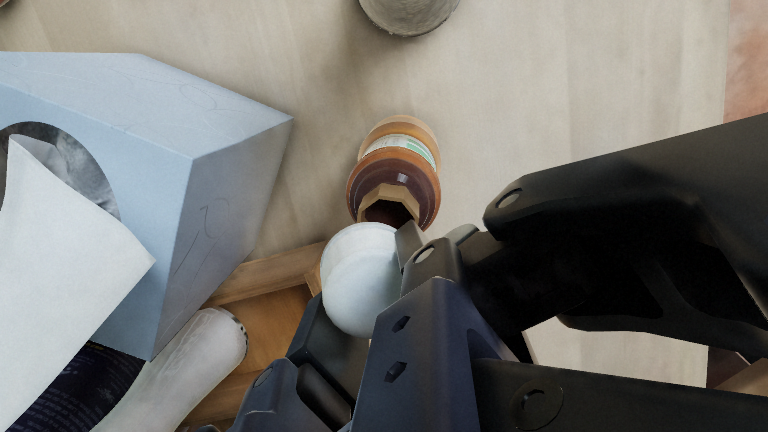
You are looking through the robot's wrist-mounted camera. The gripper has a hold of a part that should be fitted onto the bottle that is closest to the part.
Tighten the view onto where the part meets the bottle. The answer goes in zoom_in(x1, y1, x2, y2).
zoom_in(300, 150, 470, 320)
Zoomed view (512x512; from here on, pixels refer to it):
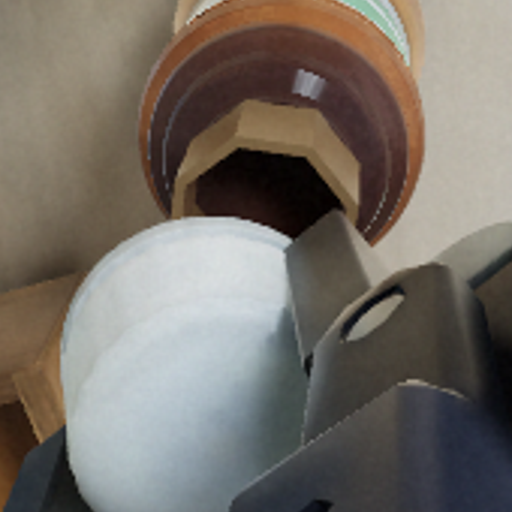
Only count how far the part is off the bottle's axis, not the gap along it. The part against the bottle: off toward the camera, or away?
away
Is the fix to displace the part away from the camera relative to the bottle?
No
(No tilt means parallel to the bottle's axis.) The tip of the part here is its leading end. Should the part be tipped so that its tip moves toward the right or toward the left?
Its tip should move toward the right.
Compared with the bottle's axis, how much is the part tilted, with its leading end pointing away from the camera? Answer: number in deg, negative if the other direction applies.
+4
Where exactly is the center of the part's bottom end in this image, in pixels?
(206, 351)
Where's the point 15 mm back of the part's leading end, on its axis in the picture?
(218, 422)
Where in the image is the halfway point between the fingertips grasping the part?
(247, 403)
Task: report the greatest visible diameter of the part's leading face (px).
288 px
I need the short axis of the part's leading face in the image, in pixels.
260 px
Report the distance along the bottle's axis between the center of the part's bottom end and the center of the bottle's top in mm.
28.6 mm
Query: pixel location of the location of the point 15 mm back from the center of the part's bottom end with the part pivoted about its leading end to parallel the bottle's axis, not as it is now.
(187, 425)
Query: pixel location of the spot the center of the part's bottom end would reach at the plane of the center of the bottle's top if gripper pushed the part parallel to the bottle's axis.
(233, 246)
